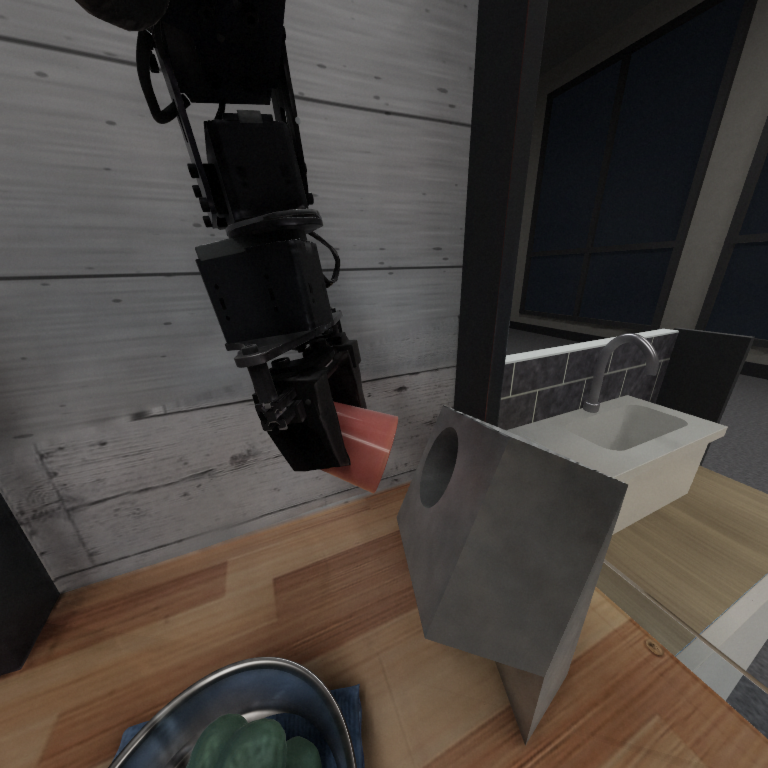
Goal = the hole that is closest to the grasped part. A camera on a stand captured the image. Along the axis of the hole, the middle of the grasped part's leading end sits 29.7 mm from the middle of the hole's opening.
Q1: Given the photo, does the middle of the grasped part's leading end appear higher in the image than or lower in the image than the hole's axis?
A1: lower
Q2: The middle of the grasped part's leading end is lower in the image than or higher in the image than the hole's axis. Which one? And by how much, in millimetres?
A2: lower, 4.0 mm
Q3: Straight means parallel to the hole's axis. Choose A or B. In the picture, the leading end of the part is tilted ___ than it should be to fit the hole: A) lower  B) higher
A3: B
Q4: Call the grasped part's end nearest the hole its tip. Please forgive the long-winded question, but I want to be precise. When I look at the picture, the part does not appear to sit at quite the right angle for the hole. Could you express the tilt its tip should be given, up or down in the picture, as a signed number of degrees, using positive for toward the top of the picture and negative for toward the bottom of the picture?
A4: -3°
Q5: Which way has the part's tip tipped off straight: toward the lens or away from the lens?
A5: Toward the lens, by 6°.
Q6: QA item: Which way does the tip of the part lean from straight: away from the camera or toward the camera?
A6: The tip leans 6° toward the camera.
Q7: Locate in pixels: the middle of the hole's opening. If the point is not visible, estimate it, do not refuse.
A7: (437, 465)
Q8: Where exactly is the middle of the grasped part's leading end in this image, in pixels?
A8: (386, 453)
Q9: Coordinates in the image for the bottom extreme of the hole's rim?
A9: (424, 506)
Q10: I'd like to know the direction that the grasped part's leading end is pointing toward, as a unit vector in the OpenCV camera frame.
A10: [0.95, 0.32, 0.00]
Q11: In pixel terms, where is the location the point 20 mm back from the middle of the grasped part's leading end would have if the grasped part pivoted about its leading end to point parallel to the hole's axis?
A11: (351, 440)
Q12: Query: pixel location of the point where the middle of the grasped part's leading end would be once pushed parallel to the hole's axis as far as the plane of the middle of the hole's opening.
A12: (435, 472)
